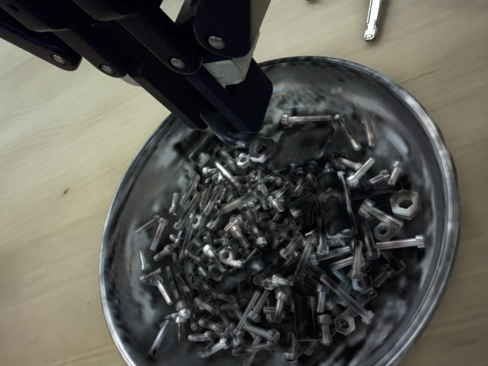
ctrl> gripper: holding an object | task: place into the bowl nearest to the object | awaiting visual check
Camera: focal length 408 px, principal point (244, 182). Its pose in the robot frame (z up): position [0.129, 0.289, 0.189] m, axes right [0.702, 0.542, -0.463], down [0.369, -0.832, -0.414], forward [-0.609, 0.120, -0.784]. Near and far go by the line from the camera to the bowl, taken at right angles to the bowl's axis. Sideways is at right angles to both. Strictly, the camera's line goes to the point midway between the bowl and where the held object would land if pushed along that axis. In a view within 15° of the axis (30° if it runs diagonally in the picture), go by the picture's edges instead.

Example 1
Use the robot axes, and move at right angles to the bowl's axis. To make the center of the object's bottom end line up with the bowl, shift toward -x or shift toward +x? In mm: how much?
+x, 18.9 mm
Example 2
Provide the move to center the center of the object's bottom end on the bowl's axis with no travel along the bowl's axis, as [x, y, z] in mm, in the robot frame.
[18.9, -28.6, 0.0]
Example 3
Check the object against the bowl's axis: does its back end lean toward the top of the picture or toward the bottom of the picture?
Up
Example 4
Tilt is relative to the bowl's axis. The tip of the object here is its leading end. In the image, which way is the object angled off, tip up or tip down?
Tip down
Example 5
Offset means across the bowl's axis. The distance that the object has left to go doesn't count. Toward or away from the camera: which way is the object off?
Away from the camera
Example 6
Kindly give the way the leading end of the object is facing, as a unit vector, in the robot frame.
[0.02, -0.06, -1.00]
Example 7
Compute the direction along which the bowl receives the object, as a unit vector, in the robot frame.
[0.00, 0.00, -1.00]
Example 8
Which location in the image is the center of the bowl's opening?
(242, 208)
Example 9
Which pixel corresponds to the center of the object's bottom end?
(241, 124)
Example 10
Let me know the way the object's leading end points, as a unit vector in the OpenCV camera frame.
[0.44, 0.47, 0.76]
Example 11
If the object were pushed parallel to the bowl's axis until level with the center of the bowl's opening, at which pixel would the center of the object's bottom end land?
(247, 132)
